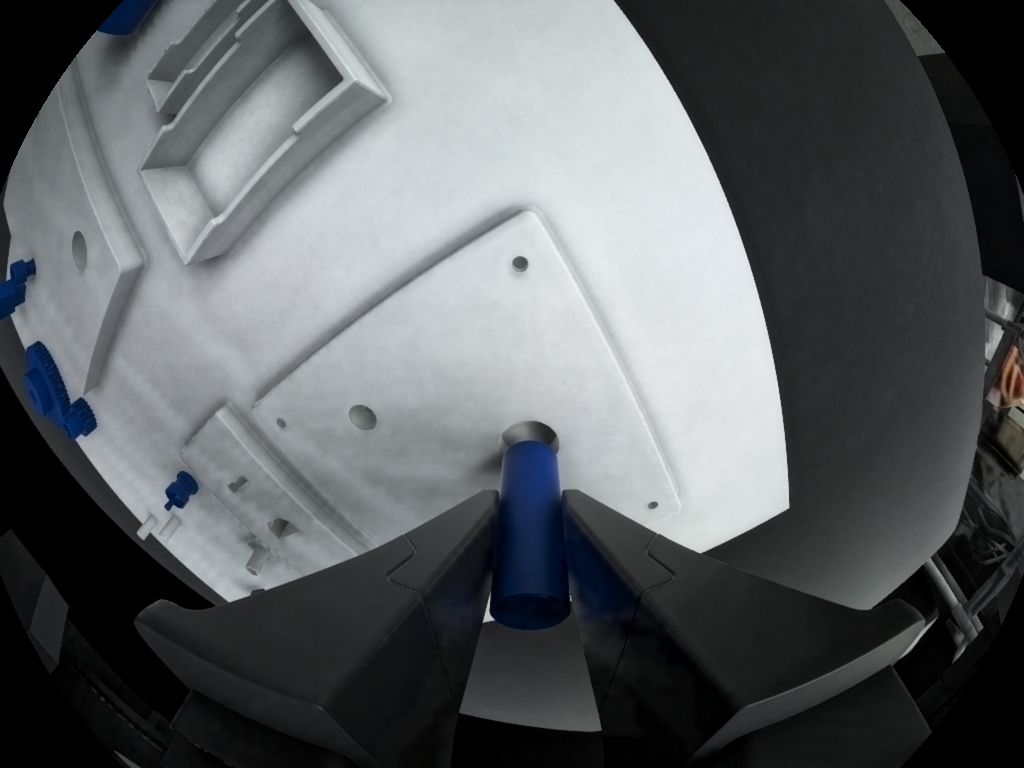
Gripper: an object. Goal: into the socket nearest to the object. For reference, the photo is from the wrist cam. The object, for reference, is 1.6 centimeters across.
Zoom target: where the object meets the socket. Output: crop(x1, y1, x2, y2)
crop(390, 340, 720, 670)
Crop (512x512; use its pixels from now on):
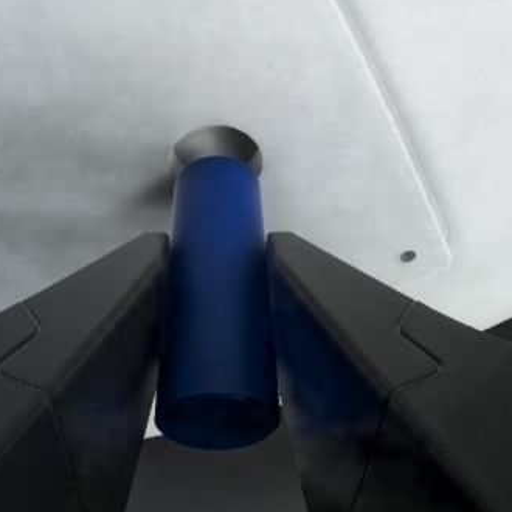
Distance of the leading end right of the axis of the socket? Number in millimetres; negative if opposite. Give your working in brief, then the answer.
Leading end at (217, 188), socket at (215, 164)
Gap along the axis ≈ 1.8 mm
Pushed straight in, it lands at (217, 182)
Its miss has a component of 1.6 px right
Scale that way ≈ 5.34 px/mm
Offset = 1.6 / 5.34 = 0.3 mm
Answer: 0.3
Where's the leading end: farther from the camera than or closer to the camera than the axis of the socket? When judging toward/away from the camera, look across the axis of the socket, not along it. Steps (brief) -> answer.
Leading end at (217, 188), socket at (215, 164)
Gap along the axis ≈ 1.8 mm
Pushed straight in, it lands at (217, 182)
Its miss has a component of 18.0 px farther from the camera
Scale that way ≈ 4.15 px/mm
Offset = 18.0 / 4.15 = 4.3 mm
Answer: farther
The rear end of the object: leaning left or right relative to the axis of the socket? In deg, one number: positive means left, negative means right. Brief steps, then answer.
Leading end at (217, 188)
30 mm back along its center line: (217, 314)
If it were straight, that would be at (219, 315)
The difference has a component of 1.5 px left
At about 6.76 px/mm, that's 1.5 / 6.76 = 0.2 mm
Its rear end leans asin(0.2 / 30) = 0° that way
Answer: 0
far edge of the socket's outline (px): (216, 199)
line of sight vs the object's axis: 39°
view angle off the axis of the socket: 38°
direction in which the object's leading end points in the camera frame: [0.03, -0.46, 0.89]
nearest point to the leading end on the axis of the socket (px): (215, 170)
